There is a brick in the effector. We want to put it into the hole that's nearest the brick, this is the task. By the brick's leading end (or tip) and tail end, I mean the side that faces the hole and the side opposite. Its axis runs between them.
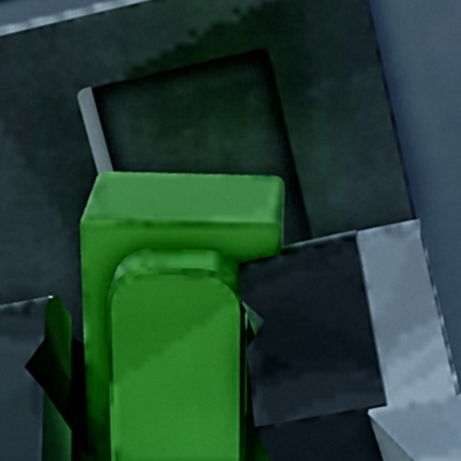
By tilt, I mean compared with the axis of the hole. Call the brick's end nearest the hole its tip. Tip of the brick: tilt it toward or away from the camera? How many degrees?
Away, 5°

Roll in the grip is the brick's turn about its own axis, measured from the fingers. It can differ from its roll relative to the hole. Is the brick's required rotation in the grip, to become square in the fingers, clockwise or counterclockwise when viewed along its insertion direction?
Counterclockwise

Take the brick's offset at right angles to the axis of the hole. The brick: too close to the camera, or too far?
Too far

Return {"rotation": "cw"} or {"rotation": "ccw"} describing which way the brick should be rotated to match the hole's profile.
{"rotation": "ccw"}
